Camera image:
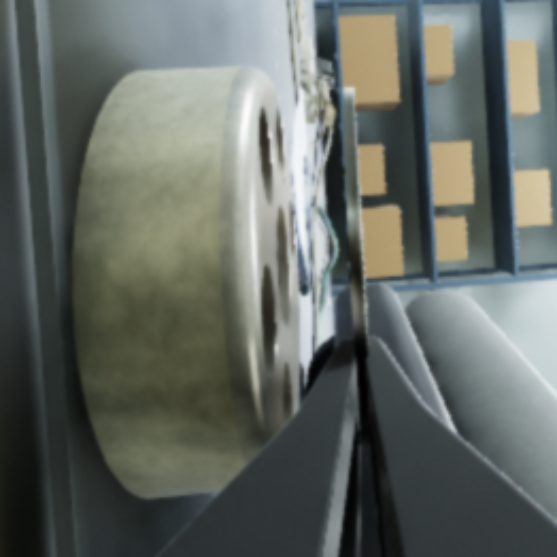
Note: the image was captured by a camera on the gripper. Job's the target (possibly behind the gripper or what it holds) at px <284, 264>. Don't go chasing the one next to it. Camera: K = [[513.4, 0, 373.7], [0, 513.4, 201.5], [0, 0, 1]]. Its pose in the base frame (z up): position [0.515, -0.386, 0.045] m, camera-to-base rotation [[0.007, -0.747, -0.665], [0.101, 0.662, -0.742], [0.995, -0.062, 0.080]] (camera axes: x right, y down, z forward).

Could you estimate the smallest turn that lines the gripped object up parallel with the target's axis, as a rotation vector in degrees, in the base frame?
[3, -2, 0]

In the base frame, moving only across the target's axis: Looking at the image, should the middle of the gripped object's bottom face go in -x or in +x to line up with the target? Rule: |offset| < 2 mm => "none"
none

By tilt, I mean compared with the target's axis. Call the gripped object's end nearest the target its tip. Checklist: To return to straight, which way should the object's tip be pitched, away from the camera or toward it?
The tip should be pitched 3.1° toward the camera.

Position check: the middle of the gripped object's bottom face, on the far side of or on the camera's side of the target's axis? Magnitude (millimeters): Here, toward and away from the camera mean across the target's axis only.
Hard to tell from this view: probably between 18.0 mm to the camera's side and 6.0 mm to the far side. A closer look or another angle would help.

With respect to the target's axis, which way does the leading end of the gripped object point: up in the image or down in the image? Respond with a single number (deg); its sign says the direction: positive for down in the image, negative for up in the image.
-0.6

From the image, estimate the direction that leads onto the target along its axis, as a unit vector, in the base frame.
[0.00, 0.00, -1.00]

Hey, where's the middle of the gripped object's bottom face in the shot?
x=354, y=260

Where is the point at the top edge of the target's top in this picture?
x=275, y=83

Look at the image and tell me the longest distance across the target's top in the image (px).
401 px

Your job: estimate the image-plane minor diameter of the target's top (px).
43 px

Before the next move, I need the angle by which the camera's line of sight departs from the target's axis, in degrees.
84.3°

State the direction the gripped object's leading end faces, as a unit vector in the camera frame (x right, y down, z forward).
[-1.00, 0.06, -0.03]

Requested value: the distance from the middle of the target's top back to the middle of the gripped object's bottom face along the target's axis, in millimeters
18.8 mm

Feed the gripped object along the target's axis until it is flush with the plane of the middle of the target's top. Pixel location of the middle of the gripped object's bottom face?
x=284, y=265

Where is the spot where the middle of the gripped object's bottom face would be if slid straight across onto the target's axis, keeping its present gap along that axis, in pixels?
x=354, y=260
